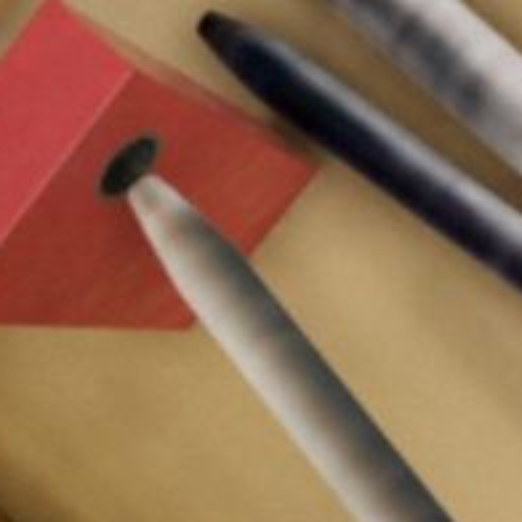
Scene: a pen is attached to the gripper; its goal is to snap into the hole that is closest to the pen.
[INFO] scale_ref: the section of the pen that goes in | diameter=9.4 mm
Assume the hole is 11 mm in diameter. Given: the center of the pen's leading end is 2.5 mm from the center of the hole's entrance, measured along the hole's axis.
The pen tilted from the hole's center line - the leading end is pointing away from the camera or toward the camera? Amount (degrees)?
away, 7 degrees
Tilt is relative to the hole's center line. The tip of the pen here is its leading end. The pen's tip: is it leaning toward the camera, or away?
away
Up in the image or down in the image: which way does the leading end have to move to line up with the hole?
up
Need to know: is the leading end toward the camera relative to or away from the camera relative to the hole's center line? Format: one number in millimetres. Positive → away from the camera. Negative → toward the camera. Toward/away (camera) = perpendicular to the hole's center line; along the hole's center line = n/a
+3.5
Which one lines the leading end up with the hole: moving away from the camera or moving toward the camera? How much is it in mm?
toward, 3.5 mm
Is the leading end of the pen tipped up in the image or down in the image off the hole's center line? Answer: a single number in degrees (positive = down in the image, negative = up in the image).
-9
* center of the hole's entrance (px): [128, 166]
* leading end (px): [143, 188]
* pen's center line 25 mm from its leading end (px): [238, 309]
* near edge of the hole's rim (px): [116, 155]
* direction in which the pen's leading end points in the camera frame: [-0.62, -0.76, 0.18]
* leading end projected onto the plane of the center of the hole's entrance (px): [132, 178]
